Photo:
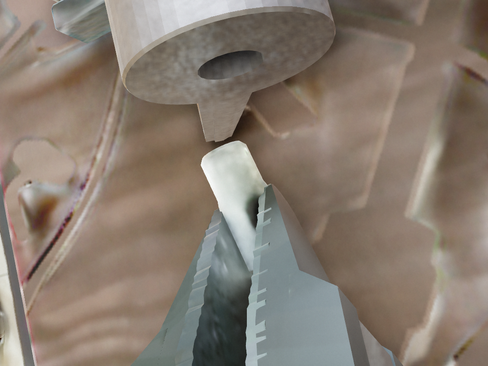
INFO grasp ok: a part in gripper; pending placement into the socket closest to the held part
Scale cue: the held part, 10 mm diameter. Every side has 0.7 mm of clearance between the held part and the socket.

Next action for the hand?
Swing the part's back end 11° left, pivoting on its leading end. Shift the part 5 mm right and 9 mm toward the camera. Then slide it straight in.
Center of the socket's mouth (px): [231, 65]
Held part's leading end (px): [221, 150]
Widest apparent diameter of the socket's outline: 69 px
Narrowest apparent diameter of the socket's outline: 25 px
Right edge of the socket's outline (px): [264, 57]
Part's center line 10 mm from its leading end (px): [245, 200]
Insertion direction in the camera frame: [-0.24, -0.96, 0.13]
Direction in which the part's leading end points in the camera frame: [-0.43, -0.90, 0.12]
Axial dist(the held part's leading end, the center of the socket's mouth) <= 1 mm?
No
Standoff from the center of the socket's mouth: 12 mm
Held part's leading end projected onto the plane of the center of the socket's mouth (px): [206, 89]
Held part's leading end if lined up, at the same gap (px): [247, 132]
